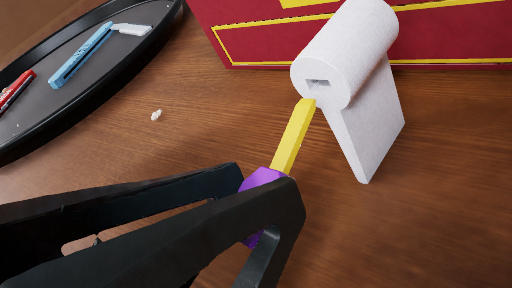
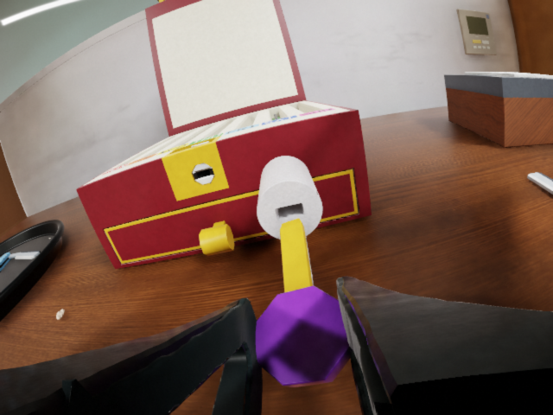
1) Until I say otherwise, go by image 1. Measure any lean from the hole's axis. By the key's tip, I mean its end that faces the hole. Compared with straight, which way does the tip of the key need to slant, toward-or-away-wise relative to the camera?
Away from the camera
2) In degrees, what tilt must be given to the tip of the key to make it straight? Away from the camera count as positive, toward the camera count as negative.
+17°
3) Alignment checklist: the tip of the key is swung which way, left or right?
left
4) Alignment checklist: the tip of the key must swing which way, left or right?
right
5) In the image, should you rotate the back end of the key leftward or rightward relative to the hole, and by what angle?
Leftward, 15°
